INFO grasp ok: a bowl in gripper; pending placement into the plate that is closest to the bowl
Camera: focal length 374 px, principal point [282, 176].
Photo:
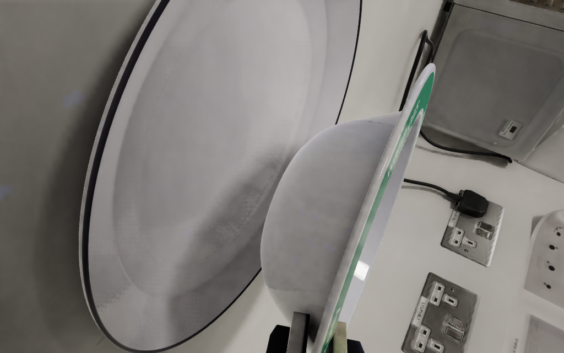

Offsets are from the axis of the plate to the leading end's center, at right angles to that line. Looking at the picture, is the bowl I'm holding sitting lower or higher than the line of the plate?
lower
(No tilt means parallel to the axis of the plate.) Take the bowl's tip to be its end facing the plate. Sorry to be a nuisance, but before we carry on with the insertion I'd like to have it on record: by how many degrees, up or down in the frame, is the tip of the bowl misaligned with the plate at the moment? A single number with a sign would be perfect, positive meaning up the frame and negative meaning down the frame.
-4°
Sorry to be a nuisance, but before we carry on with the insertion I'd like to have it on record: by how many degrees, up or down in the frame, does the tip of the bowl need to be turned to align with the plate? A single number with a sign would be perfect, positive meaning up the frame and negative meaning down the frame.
+4°
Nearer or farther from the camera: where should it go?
nearer
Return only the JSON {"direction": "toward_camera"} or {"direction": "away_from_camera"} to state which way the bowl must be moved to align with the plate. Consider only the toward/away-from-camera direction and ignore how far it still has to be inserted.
{"direction": "toward_camera"}
